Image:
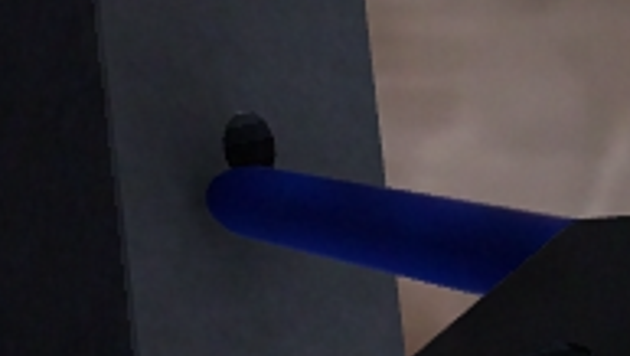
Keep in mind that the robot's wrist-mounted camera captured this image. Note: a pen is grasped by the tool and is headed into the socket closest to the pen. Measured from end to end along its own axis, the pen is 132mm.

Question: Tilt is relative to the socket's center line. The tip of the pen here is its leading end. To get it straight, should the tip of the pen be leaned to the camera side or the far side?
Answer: Lean it 13° to the camera side.
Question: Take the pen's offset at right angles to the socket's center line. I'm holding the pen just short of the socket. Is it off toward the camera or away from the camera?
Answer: It's off toward the camera.
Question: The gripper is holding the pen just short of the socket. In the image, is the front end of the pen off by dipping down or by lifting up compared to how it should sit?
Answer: up
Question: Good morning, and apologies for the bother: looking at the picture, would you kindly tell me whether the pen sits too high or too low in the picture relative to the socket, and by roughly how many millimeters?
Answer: Too low, by 5 mm
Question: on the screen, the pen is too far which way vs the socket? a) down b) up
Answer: a
